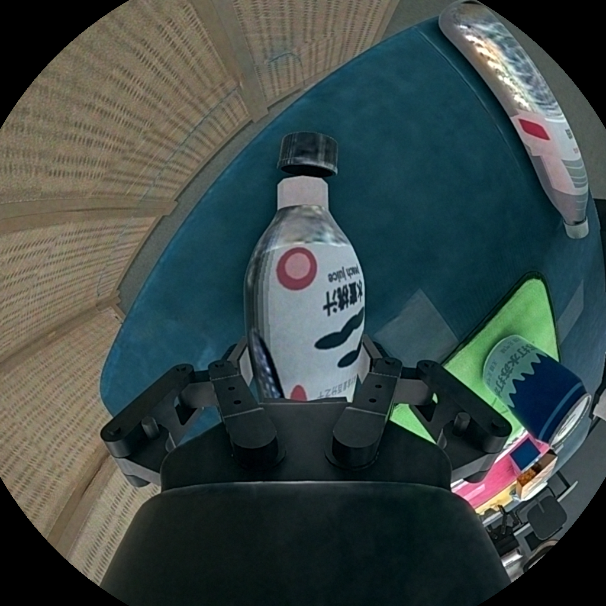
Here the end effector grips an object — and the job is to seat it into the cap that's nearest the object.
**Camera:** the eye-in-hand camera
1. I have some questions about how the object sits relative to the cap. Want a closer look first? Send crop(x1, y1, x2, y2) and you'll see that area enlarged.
crop(210, 110, 430, 330)
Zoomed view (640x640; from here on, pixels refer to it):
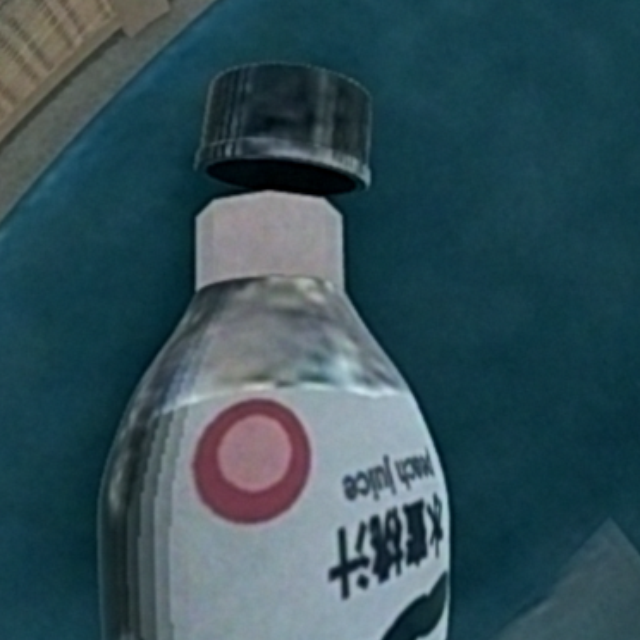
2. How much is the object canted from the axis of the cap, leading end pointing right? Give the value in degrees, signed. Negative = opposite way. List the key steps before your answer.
Leading end at [268, 215]
50 mm back along its center line: [273, 468]
If it were straight, that would be at [242, 463]
The difference has a component of 30.1 px right
At about 5.1 px/mm, that's 30.1 / 5.1 = 5.9 mm
Its back end leans asin(5.9 / 50) = 7° that way, so its leading end points left
So: -7
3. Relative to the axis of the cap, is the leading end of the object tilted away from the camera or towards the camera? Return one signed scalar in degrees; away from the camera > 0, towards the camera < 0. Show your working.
If it were straight, the object would be seen about 79° from end-on
It's seen about 72° from end-on
Its back end leans 79 - 72 = 7° towards the camera, so its leading end points away from the camera
So: 7
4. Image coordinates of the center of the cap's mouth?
[281, 178]
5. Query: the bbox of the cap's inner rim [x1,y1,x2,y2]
[205, 157, 357, 195]
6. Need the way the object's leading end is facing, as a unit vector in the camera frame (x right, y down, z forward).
[-0.02, -0.98, -0.18]
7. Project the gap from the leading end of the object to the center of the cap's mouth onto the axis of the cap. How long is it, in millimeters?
7.5 mm
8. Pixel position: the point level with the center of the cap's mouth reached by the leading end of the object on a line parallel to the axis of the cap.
[273, 179]
